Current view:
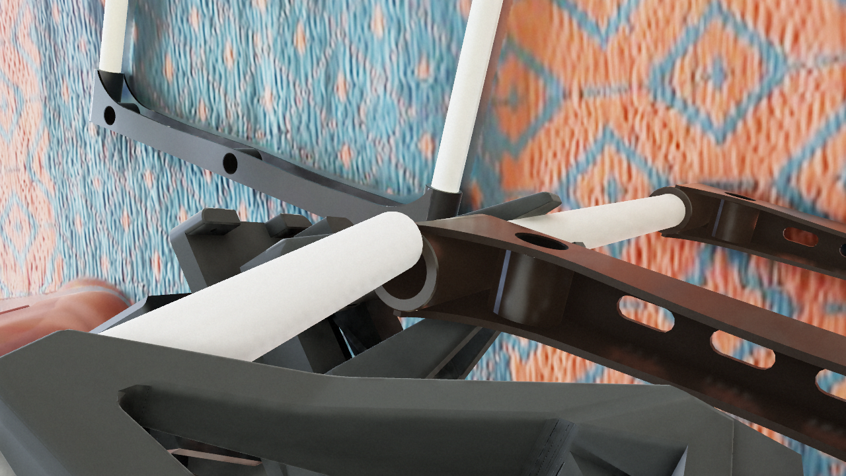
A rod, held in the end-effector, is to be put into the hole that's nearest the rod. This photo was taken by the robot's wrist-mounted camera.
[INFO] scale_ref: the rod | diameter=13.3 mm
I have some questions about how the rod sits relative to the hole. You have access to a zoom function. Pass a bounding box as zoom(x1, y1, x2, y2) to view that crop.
zoom(210, 100, 480, 370)
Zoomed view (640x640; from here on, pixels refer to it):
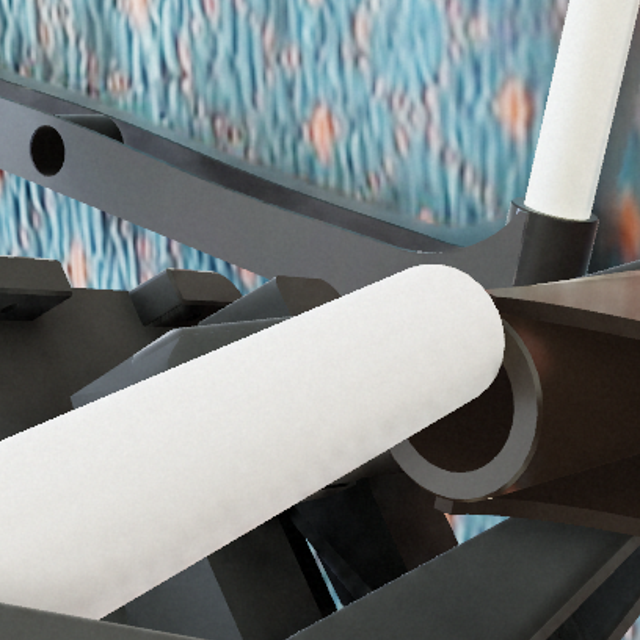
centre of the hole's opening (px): [454, 401]
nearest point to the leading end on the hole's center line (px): [433, 405]

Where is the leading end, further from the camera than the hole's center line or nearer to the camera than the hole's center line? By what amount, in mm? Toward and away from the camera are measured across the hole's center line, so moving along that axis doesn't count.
nearer, 2 mm

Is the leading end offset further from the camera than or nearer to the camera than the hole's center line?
nearer
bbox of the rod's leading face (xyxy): [373, 264, 504, 405]
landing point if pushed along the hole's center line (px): [458, 332]
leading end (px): [437, 335]
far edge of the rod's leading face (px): [376, 349]

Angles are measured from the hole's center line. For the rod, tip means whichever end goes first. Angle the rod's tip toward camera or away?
toward
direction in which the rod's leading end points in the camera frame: [0.40, -0.21, 0.89]
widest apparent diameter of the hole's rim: 145 px
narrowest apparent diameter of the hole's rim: 116 px
